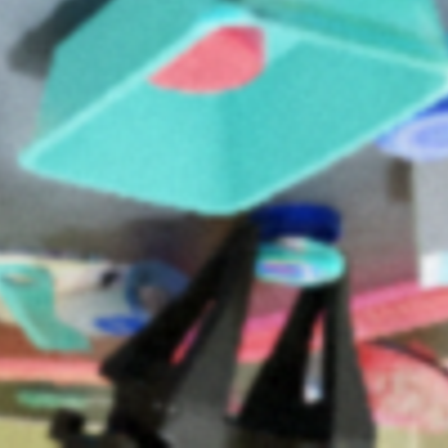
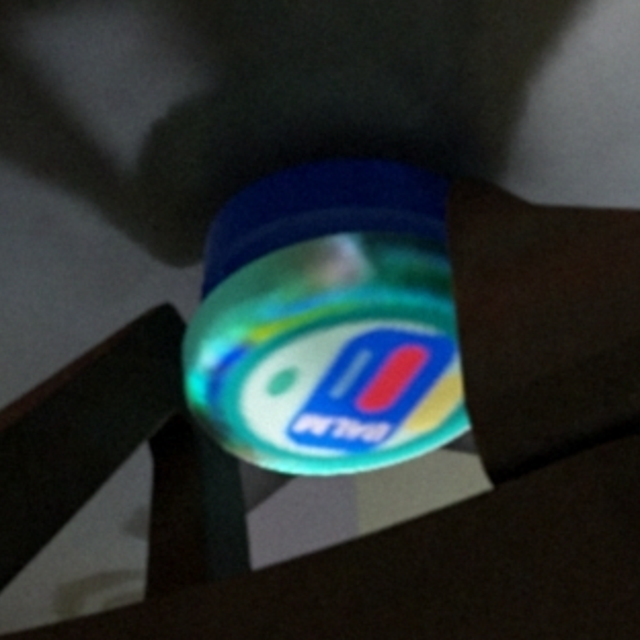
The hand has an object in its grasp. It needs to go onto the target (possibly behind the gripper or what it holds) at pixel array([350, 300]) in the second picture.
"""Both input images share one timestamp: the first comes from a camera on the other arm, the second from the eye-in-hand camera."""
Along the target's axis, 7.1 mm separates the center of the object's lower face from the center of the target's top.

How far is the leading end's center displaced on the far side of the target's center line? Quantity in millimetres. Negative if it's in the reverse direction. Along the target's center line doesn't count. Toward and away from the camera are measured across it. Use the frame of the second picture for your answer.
-1.6
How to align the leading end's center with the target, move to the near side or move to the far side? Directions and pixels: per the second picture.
Far side
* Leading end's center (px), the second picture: (348, 345)
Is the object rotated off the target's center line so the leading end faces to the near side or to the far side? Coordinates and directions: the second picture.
Far side
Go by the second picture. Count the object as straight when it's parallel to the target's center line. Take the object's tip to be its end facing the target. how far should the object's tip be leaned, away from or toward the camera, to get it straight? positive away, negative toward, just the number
-5°
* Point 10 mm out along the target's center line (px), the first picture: (295, 261)
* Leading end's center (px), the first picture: (292, 255)
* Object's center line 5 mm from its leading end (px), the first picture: (290, 267)
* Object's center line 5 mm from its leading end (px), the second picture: (355, 380)
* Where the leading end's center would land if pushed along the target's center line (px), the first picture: (292, 237)
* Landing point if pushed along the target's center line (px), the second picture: (345, 293)
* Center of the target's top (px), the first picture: (295, 236)
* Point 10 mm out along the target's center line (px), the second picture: (354, 374)
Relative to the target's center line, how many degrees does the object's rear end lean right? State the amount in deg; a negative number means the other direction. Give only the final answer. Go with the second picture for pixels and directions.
7
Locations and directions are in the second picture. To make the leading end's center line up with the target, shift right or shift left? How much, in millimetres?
0.5 mm right
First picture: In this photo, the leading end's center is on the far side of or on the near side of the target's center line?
Far side
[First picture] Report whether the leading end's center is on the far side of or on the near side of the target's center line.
Far side
